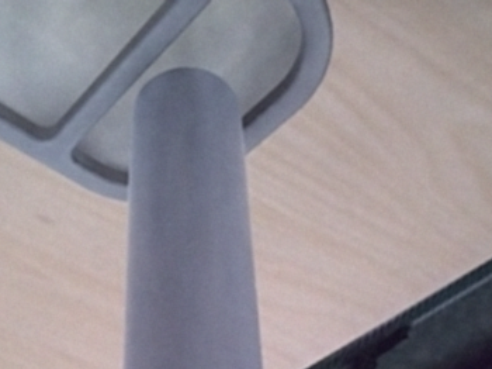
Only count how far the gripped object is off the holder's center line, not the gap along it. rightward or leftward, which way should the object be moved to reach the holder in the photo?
rightward
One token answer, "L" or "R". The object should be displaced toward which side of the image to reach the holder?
R
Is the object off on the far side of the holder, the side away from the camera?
No
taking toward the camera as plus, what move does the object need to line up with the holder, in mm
-1.9 mm
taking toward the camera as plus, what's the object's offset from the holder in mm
+1.9 mm
